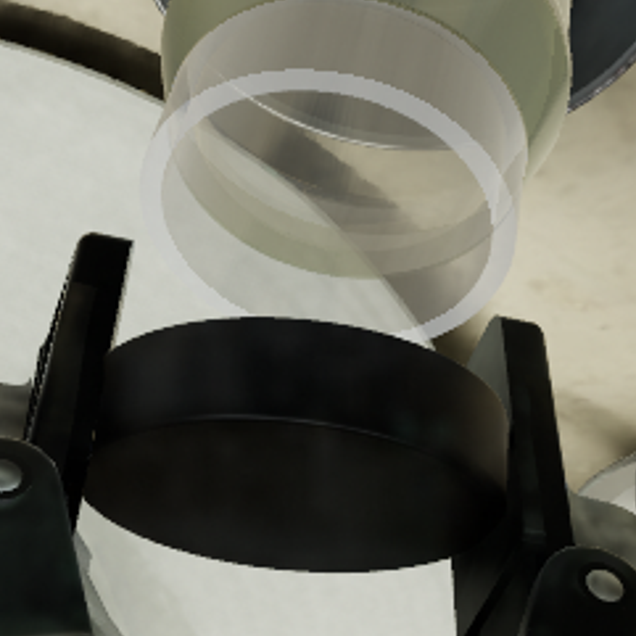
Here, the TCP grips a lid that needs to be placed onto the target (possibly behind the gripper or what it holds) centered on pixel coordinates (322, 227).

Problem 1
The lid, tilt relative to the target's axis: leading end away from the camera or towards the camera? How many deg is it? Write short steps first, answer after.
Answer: If it were straight, the lid would be seen about 54° from end-on
It's seen about 66° from end-on
Its rear end leans 66 - 54 = 12° away from the camera, so its leading end points towards the camera
Answer: Towards, 12 deg

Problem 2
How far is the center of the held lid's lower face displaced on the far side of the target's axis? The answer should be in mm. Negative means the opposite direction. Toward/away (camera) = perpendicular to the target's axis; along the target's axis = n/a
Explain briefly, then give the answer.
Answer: Leading end at [293, 417], target at [322, 227]
Gap along the axis ≈ 6.4 mm
Pushed straight on, it lands at [304, 376]
Its miss has a component of 148.4 px away from the camera
Scale that way ≈ 5.79 px/mm
Offset = 148.4 / 5.79 = 25.6 mm
Answer: 25.6

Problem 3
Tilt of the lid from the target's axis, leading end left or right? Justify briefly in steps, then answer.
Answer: Leading end at [293, 417]
10 mm back along its center line: [286, 496]
If it were straight, that would be at [275, 486]
The difference has a component of 13.0 px right
At about 8.73 px/mm, that's 13.0 / 8.73 = 1.5 mm
Its rear end leans asin(1.5 / 10) = 9° that way, so its leading end points left
Answer: Left
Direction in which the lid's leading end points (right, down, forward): [0.11, -0.89, 0.44]
